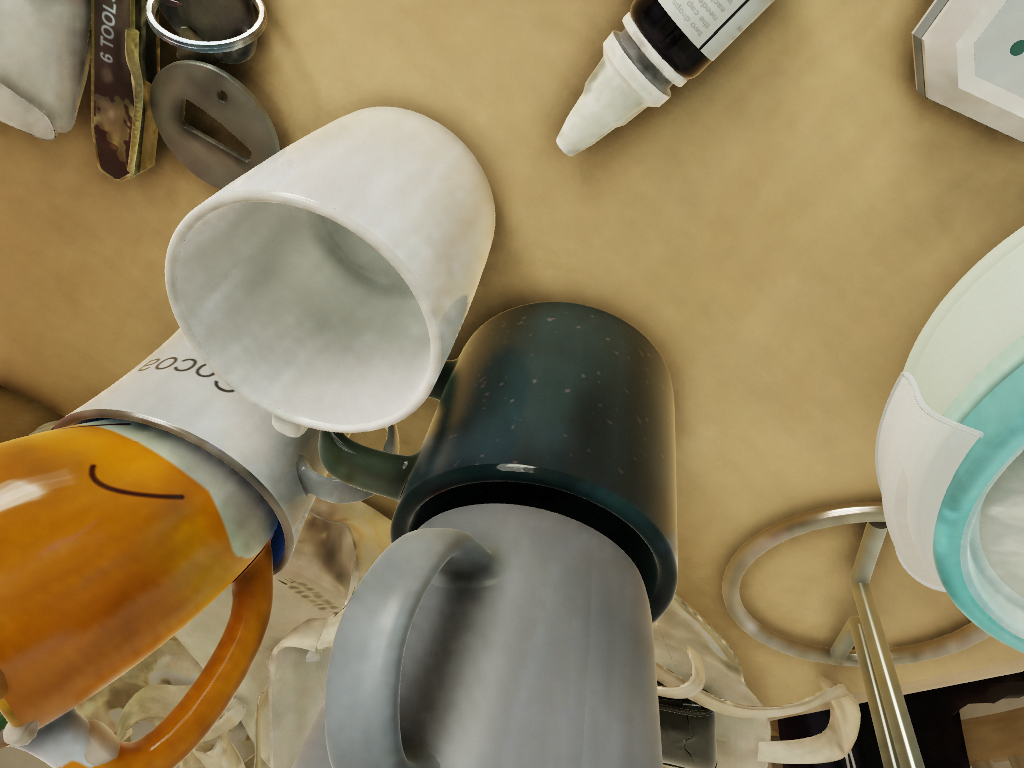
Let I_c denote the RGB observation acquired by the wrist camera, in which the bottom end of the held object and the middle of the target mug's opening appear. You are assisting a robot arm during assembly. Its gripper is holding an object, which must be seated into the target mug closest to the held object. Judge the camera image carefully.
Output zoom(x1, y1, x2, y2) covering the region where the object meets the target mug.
zoom(200, 208, 760, 768)
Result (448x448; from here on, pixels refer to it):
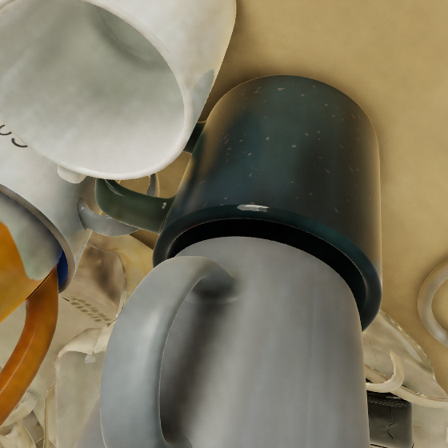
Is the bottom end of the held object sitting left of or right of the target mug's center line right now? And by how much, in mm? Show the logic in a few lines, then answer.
Leading end at (258, 298), target mug at (261, 291)
Gap along the axis ≈ 7.0 mm
Pushed straight in, it lands at (261, 283)
Its miss has a component of 2.0 px left
Scale that way ≈ 2.48 px/mm
Offset = 2.0 / 2.48 = 0.8 mm
=> left, 0.8 mm
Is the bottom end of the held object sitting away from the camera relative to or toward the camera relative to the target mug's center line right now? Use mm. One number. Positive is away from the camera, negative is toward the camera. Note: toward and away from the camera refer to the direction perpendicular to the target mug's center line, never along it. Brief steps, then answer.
Leading end at (258, 298), target mug at (261, 291)
Gap along the axis ≈ 7.0 mm
Pushed straight in, it lands at (261, 283)
Its miss has a component of 7.7 px toward the camera
Scale that way ≈ 1.42 px/mm
Offset = 7.7 / 1.42 = 5.4 mm
=> -5.4
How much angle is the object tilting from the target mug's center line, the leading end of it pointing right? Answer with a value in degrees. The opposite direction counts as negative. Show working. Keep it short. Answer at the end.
Leading end at (258, 298)
30 mm back along its center line: (242, 375)
If it were straight, that would be at (242, 375)
The difference has a component of 0.0 px left
At about 2.93 px/mm, that's 0.0 / 2.93 = 0.0 mm
Its tail end leans asin(0.0 / 30) = 0° that way
=> 0
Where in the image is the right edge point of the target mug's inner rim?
(366, 315)
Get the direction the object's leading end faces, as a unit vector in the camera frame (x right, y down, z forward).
[0.19, -0.62, 0.76]
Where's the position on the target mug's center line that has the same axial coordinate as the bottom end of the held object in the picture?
(258, 306)
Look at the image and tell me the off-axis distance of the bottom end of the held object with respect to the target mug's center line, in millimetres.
5.5 mm
